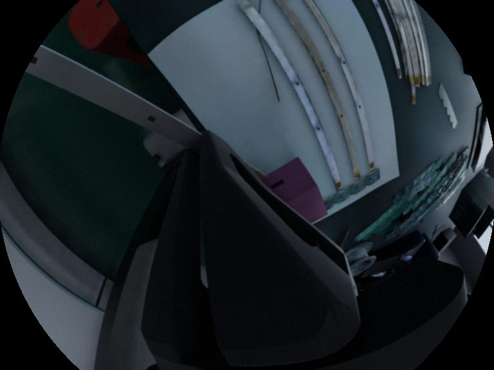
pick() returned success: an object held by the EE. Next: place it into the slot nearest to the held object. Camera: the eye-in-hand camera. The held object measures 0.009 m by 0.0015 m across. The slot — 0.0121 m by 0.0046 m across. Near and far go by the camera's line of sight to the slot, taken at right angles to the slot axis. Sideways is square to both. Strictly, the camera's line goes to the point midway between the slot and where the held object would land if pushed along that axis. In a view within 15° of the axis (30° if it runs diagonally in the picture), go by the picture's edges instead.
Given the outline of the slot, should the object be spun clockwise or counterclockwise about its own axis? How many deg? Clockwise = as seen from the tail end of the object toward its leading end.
Unclear from this view: probably between 11° clockwise and 17° counterclockwise. A closer look or another angle would help.
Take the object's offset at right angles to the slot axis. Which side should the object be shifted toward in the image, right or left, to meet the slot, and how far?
Right, 6.7 mm
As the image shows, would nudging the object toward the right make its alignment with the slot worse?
No
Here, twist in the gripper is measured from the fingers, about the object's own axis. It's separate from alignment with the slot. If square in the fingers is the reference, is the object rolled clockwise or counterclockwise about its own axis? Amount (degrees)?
Hard to tell from this view: probably between 2° clockwise and 27° counterclockwise. A closer look or another angle would help.
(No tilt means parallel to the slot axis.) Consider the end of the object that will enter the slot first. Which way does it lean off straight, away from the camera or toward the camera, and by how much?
Away from the camera, 19°
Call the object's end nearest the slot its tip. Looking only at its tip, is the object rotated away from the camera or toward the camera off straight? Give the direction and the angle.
Away from the camera, 19°
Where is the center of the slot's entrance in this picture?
(277, 184)
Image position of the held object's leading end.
(262, 179)
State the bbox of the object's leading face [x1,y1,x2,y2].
[257, 175, 267, 183]
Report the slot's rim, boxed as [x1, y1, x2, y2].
[269, 178, 284, 190]
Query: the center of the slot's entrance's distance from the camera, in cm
14.0 cm
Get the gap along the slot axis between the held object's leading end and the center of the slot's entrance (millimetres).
13.7
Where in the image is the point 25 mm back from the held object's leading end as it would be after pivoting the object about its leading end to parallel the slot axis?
(244, 159)
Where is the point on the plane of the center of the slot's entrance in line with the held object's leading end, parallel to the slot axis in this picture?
(269, 188)
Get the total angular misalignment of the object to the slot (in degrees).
20
